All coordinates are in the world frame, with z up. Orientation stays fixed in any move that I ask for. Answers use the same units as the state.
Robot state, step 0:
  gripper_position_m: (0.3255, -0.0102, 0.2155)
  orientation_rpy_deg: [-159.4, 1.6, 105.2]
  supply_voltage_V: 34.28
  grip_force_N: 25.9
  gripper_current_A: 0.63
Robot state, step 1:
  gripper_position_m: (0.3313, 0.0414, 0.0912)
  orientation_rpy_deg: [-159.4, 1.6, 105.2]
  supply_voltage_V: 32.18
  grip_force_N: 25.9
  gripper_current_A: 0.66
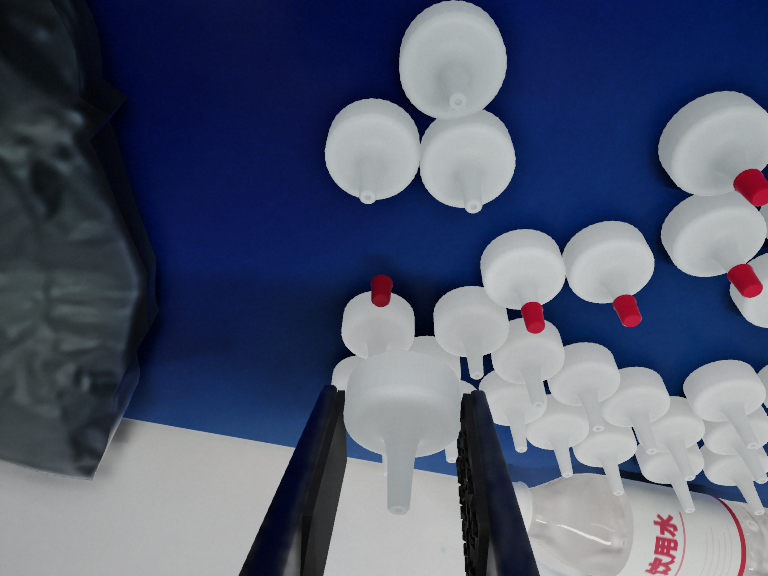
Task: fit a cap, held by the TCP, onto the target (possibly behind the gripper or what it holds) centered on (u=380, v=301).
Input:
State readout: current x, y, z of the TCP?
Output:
(0.3313, 0.0414, 0.0912)
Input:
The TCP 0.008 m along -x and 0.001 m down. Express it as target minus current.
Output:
(-0.0080, 0.0000, -0.0010)
